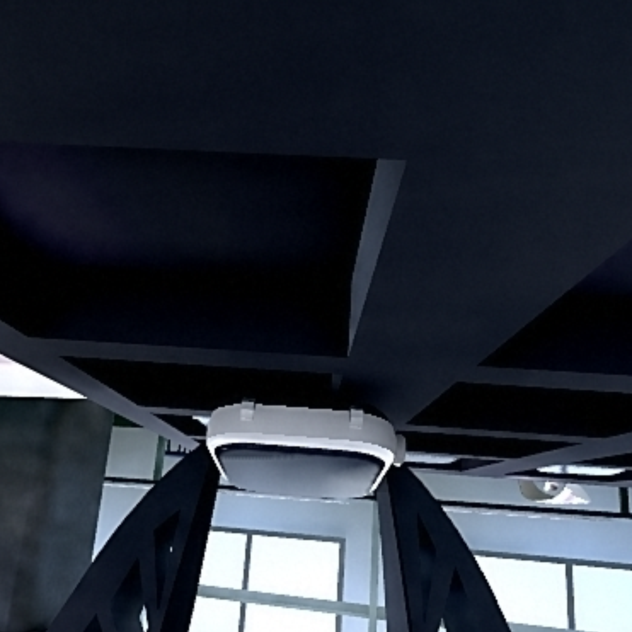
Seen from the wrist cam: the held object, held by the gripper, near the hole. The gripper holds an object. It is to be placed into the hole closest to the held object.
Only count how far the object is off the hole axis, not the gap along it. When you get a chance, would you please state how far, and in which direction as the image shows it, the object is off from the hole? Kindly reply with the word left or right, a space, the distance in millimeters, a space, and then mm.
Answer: right 19.2 mm
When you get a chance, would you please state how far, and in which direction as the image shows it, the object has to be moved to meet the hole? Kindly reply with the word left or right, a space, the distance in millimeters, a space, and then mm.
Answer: left 19.2 mm
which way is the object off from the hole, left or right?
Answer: right
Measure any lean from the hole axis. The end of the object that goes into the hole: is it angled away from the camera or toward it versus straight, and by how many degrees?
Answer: Away from the camera, 10°
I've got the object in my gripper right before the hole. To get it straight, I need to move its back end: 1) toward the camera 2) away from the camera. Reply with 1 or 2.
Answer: 2
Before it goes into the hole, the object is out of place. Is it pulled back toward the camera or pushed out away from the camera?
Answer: Pulled back
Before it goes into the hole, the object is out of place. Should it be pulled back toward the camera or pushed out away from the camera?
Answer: Pushed out
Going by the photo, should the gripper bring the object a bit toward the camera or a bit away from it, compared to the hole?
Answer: A bit away from the camera, 3.8 mm.
